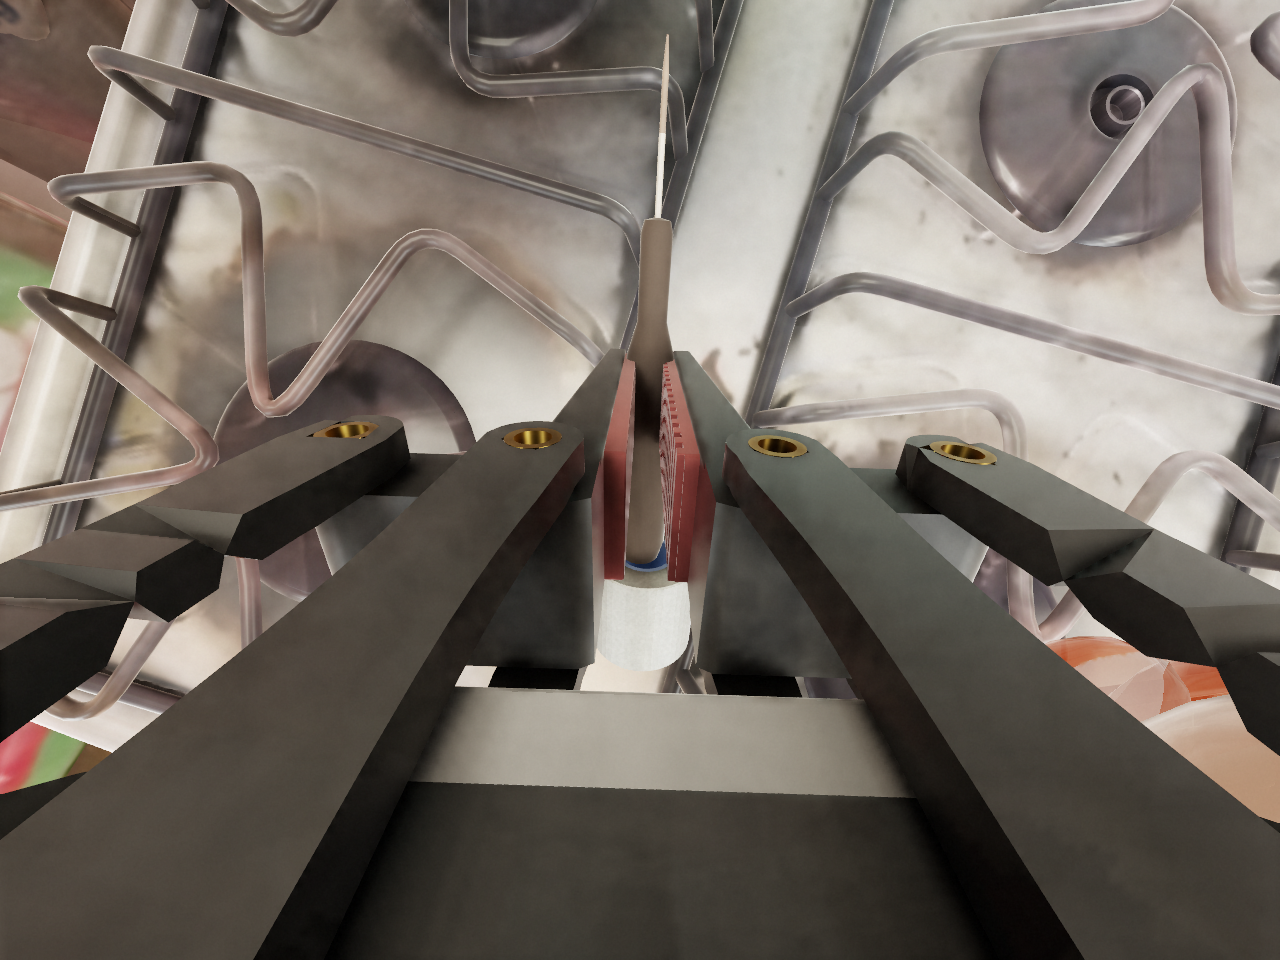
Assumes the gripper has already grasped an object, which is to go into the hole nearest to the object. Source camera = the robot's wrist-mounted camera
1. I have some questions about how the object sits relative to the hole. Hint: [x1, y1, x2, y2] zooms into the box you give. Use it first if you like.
[520, 390, 760, 630]
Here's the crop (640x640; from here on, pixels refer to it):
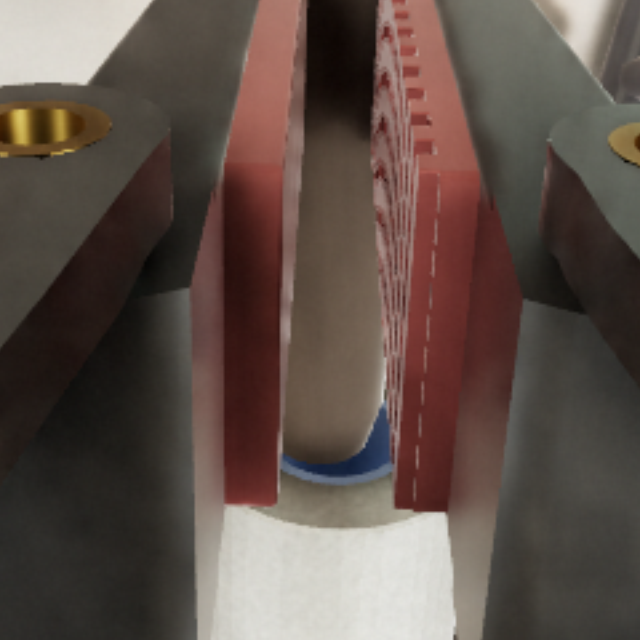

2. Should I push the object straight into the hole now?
Not yet. Move the object 2 mm right and 2 mm to the far side. Then guide it straight in.
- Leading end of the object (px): [318, 438]
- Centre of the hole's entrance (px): [334, 432]
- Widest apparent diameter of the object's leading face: 99 px
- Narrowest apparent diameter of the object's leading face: 63 px
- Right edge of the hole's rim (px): [402, 436]
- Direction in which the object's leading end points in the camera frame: [-0.04, 0.87, 0.49]
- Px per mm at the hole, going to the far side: 5.0

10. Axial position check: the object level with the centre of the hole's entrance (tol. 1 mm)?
Yes
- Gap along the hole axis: 0 mm
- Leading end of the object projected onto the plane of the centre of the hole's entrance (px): [318, 440]
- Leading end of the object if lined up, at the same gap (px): [334, 430]
